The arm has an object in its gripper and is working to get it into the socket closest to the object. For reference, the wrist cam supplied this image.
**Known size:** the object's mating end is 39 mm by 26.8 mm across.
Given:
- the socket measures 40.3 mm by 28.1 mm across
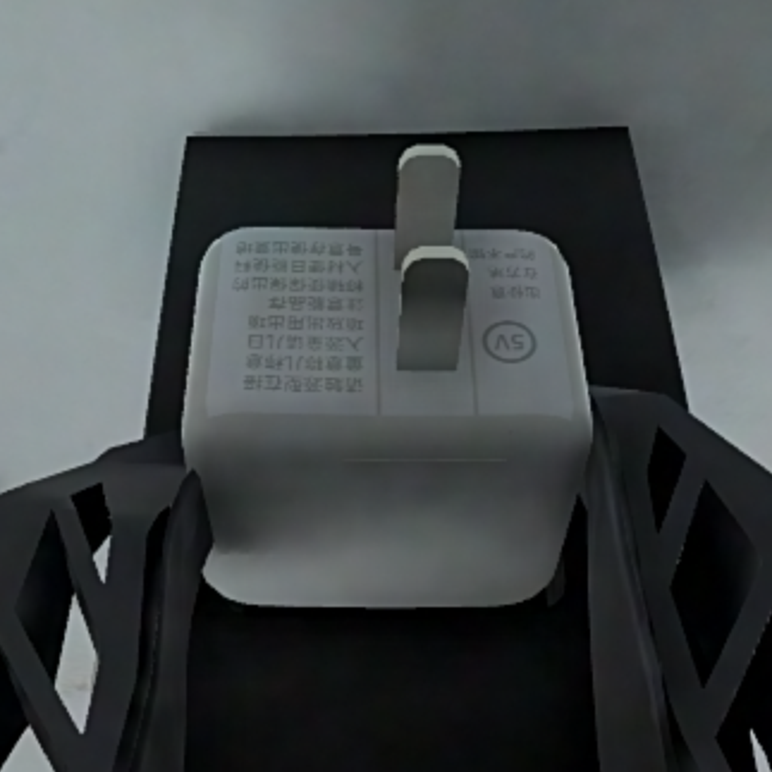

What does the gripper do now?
Tilt the object's tail end 3.2 degrees left, pivoting on its leading end. Move the object 2 mm right and 3 mm away from the camera. Then guide it straight in.
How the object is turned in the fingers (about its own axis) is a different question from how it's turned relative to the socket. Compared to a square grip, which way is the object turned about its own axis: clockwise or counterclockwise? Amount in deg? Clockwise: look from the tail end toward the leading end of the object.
0.7 degrees clockwise
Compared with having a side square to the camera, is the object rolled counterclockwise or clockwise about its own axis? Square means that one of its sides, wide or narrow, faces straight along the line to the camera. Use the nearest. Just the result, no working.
Counterclockwise
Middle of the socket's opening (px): (392, 514)
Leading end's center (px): (376, 518)
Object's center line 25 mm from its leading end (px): (383, 398)
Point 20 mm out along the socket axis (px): (389, 427)
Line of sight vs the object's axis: 30.7 degrees
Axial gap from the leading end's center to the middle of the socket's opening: 4 mm
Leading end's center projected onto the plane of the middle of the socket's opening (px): (376, 535)
